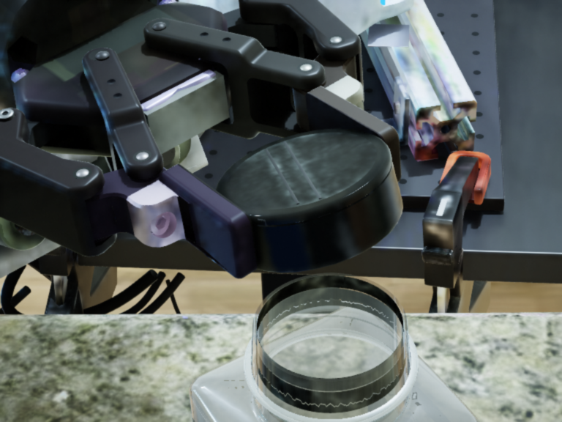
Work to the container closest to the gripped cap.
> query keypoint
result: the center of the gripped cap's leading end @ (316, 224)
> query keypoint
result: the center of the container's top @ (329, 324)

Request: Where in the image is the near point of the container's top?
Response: (331, 382)

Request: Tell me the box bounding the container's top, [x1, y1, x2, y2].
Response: [251, 272, 408, 382]

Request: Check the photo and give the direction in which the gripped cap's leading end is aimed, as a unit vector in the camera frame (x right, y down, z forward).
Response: [0.25, 0.86, 0.46]

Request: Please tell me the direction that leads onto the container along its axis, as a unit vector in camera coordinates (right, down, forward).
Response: [0.04, 0.77, 0.64]

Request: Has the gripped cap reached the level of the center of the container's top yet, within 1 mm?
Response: No

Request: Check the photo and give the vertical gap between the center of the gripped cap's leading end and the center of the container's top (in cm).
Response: 2.80 cm

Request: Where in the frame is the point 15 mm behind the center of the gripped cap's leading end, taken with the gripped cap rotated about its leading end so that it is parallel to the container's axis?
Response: (315, 186)

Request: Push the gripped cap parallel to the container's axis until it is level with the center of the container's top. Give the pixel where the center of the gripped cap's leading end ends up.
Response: (318, 291)

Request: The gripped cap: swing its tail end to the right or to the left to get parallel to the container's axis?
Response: Right

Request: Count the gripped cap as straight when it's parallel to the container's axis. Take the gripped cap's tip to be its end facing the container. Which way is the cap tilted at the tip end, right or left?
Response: Right

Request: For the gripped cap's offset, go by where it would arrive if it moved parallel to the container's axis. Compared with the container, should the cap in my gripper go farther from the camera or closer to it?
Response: It should go closer to the camera.

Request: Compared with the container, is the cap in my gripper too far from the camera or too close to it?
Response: It's too far from the camera.

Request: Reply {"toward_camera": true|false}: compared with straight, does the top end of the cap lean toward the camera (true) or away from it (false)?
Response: {"toward_camera": false}

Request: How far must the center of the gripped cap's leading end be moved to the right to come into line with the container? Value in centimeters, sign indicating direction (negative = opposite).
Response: +0.32
